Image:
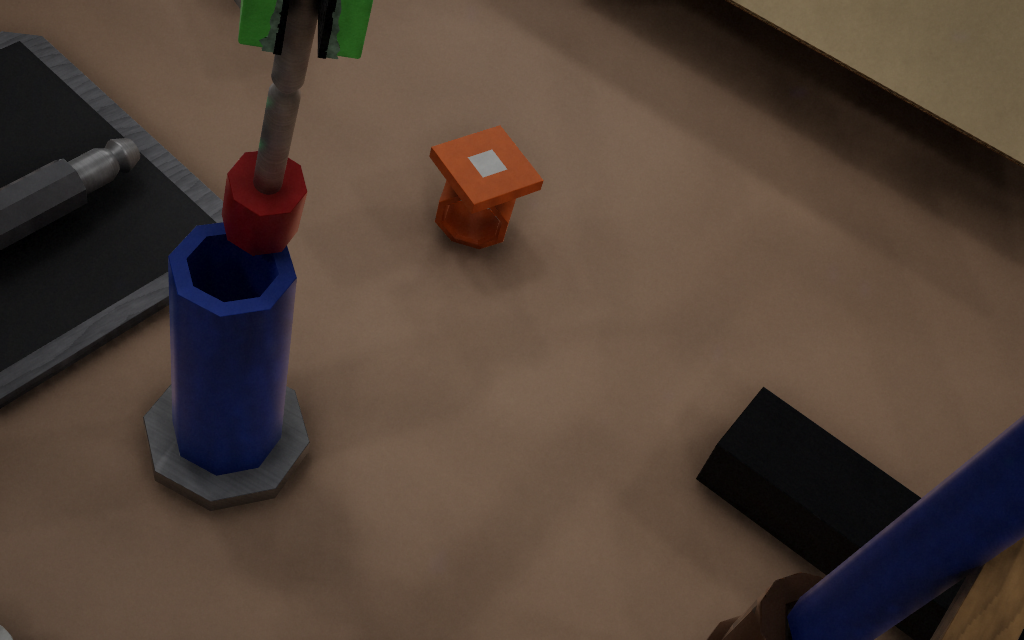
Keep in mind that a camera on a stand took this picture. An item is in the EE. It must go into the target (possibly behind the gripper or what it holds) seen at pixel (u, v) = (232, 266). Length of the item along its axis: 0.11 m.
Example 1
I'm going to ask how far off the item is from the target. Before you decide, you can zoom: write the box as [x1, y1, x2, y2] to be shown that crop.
[0, 0, 460, 460]
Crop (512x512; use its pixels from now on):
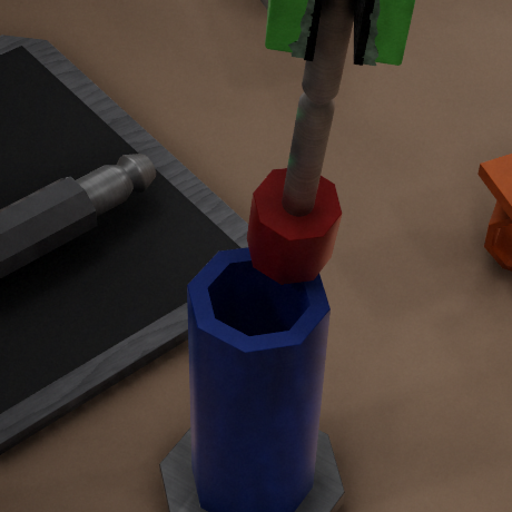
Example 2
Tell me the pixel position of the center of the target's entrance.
(259, 296)
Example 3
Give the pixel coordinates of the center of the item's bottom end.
(289, 248)
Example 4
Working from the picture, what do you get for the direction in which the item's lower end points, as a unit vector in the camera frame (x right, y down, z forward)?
[-0.26, 0.41, 0.87]
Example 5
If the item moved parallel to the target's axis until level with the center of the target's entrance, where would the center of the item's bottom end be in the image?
(288, 262)
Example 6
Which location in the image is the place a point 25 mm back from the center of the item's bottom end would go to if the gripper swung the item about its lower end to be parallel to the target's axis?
(293, 172)
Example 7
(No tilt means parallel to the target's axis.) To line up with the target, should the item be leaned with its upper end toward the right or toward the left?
Its upper end should be leaned toward the left.
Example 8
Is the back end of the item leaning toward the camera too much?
Yes
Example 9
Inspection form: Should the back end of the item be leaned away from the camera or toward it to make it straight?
The back end should be leaned 12.1° away from the camera.
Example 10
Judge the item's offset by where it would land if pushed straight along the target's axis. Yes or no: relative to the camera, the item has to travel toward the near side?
Yes
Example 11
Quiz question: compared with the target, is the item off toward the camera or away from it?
Away from it
